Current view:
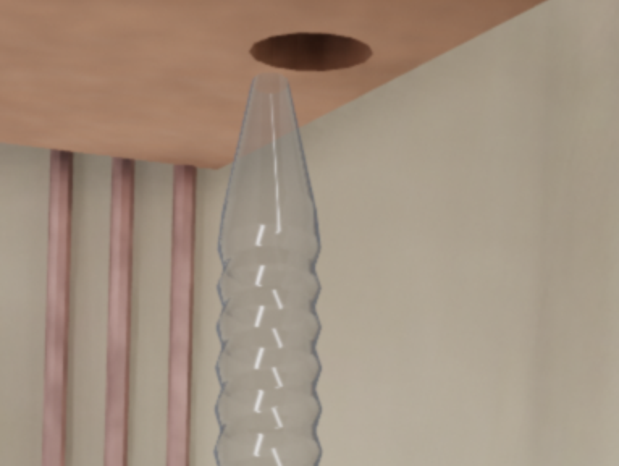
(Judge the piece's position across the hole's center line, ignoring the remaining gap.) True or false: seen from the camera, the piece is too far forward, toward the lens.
False
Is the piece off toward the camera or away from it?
away
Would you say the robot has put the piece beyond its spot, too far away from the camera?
Yes
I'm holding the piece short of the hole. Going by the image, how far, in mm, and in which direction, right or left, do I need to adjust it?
3.9 mm, right
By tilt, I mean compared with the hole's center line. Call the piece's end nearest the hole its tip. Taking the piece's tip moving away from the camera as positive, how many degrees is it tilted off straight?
18°
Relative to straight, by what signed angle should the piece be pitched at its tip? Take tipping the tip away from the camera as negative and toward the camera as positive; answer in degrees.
+18°
